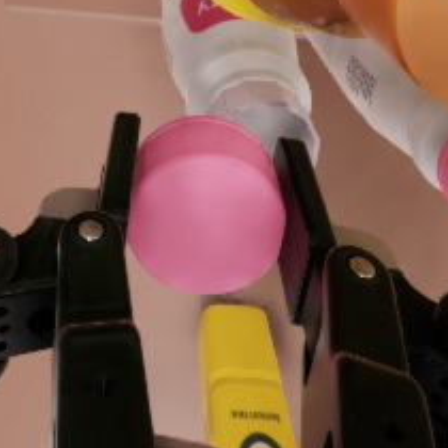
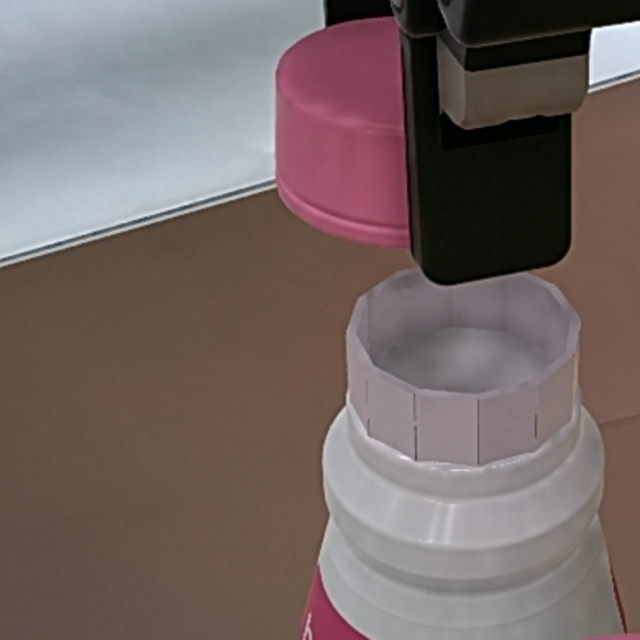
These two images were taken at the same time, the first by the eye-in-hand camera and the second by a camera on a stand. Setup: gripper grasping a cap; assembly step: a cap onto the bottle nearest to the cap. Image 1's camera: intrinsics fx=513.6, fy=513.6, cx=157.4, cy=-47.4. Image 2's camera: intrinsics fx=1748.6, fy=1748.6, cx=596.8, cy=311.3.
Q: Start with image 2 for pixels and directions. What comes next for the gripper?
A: Tilt the cap's rear end 2° to the left and 4° toward the viewer, pivoting on its leading end. Shift the cap 8 mm to the right and 18 mm toward the viewer. Then guide it straight on.
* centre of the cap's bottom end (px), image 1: (201,178)
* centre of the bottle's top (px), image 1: (263,150)
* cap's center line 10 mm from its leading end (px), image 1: (203,203)
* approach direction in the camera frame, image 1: [-0.01, -0.27, 0.96]
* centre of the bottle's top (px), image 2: (464,326)
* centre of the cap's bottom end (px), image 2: (410,185)
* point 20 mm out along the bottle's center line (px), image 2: (464,210)
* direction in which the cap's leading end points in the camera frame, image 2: [-0.08, 0.84, 0.53]
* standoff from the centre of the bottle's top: 13 mm
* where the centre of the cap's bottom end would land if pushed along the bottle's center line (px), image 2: (412,255)
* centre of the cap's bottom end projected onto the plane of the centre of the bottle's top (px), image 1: (197,149)
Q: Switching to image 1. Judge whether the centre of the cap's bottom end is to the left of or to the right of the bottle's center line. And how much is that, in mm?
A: 19 mm left
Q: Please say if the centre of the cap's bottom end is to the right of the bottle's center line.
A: no
